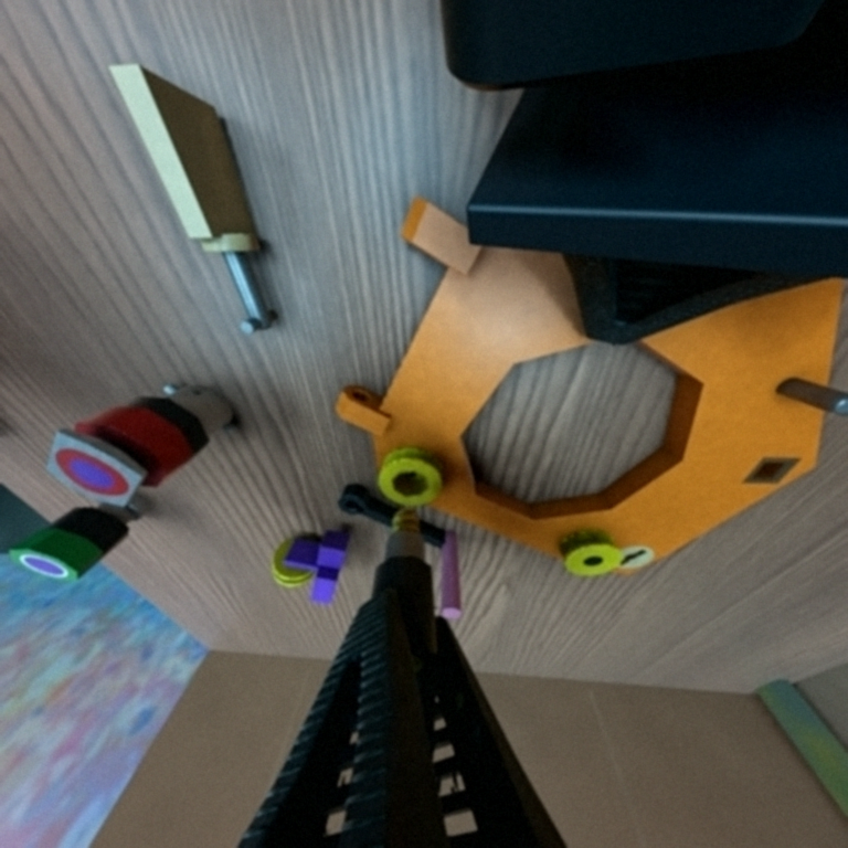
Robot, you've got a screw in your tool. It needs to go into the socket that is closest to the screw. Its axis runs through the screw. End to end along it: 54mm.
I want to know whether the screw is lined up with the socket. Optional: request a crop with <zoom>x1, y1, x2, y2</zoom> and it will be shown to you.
<zoom>300, 430, 510, 640</zoom>
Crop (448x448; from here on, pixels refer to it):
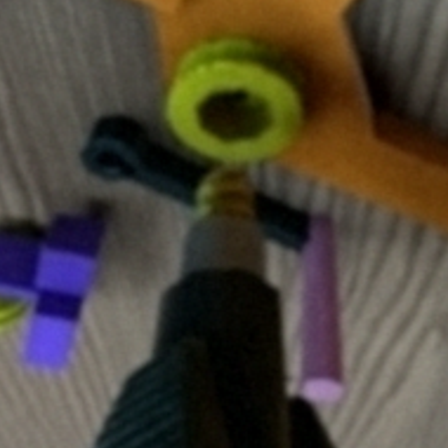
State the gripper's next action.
Tilt the screw's tail end 5 degrees to the left and 5 degrees further from the camera, pivoting on its leading end. Then guide it straight in.
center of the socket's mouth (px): (234, 117)
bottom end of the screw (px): (226, 181)
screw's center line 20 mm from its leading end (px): (223, 264)
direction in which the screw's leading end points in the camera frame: [-0.03, -0.46, 0.89]
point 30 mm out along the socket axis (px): (218, 225)
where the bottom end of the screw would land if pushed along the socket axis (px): (235, 117)
